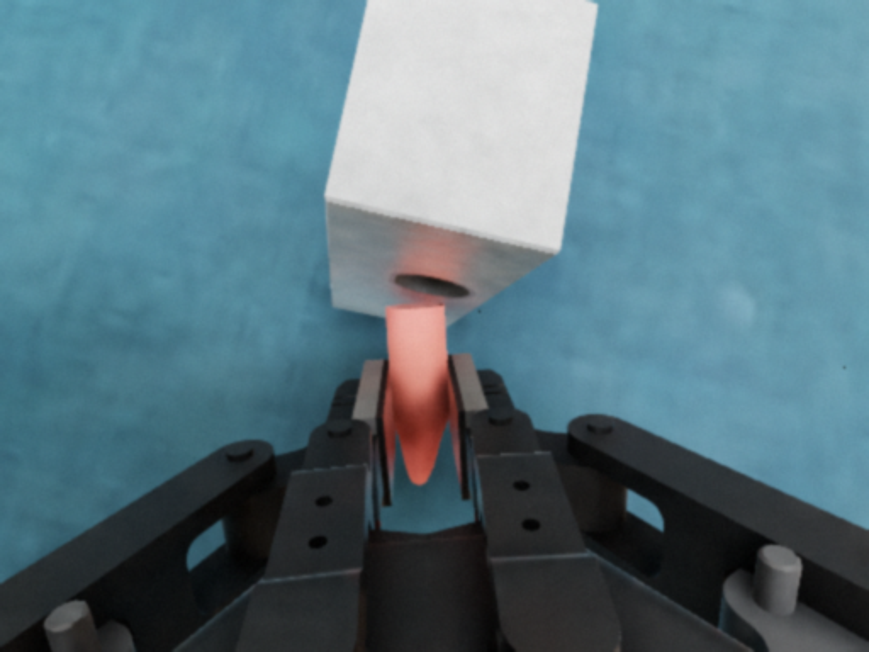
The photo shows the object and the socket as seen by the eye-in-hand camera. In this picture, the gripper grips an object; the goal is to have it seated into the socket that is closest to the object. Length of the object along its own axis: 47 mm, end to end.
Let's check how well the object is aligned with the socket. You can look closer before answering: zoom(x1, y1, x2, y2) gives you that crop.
zoom(290, 230, 590, 530)
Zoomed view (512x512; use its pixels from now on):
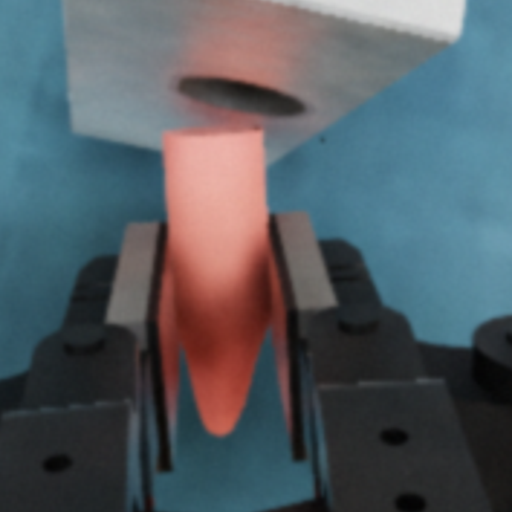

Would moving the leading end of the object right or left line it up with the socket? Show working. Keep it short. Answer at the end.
Leading end at (211, 130), socket at (240, 97)
Gap along the axis ≈ 3.1 mm
Pushed straight in, it lands at (215, 111)
Its miss has a component of 22.0 px left
Scale that way ≈ 6.84 px/mm
Offset = 22.0 / 6.84 = 3.2 mm
Answer: Right

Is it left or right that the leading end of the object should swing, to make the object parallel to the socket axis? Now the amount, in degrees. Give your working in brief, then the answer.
Leading end at (211, 130)
30 mm back along its center line: (221, 322)
If it were straight, that would be at (174, 327)
The difference has a component of 46.3 px right
At about 6.59 px/mm, that's 46.3 / 6.59 = 7.0 mm
Its back end leans asin(7.0 / 30) = 13° that way, so its leading end points left
Answer: Right, 13 degrees

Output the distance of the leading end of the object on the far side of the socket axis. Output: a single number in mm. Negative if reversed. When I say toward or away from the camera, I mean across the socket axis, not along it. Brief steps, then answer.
Leading end at (211, 130), socket at (240, 97)
Gap along the axis ≈ 3.1 mm
Pushed straight in, it lands at (215, 111)
Its miss has a component of 18.3 px away from the camera
Scale that way ≈ 1.43 px/mm
Offset = 18.3 / 1.43 = 12.8 mm
Answer: 12.8

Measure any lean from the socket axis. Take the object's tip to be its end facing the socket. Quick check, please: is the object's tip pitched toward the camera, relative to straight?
Yes

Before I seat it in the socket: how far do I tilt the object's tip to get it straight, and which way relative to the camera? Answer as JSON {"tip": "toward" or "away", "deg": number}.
{"tip": "away", "deg": 16}

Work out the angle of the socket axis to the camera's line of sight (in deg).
77 degrees

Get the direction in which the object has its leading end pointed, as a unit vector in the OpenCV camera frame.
[-0.05, -0.99, -0.12]
